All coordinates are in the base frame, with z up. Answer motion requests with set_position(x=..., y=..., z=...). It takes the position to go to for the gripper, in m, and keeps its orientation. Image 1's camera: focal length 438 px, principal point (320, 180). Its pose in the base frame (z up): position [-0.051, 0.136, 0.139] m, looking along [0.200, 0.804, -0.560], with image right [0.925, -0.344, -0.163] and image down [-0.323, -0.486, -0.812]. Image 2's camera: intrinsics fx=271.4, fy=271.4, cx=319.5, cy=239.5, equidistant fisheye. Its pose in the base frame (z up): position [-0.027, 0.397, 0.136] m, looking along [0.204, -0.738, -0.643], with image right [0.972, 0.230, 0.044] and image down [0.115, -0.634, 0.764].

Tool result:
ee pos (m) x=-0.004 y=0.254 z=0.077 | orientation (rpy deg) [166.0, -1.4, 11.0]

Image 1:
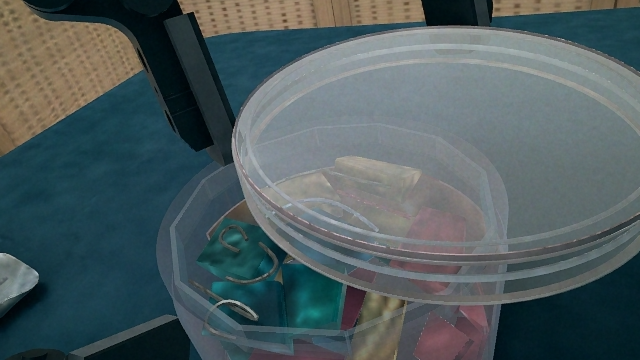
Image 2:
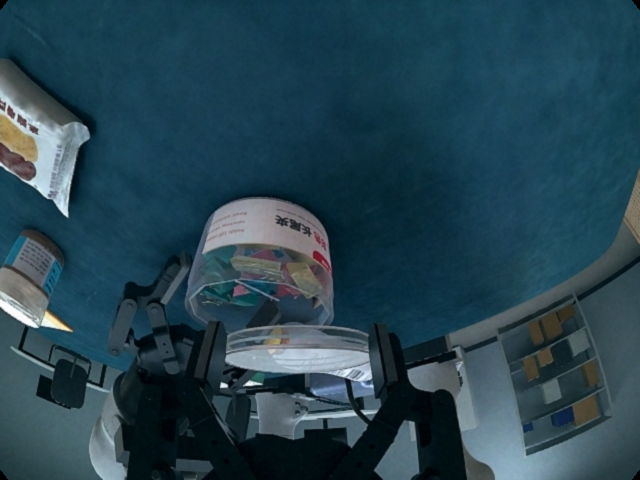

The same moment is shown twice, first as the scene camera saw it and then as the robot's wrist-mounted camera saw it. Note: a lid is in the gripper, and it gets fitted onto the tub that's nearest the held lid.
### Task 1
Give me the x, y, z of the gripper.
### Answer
x=-0.004 y=0.254 z=0.077

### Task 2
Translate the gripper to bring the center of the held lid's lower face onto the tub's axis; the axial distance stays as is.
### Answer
set_position(x=-0.032, y=0.267, z=0.077)

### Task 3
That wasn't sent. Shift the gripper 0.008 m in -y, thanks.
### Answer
set_position(x=-0.004, y=0.246, z=0.077)
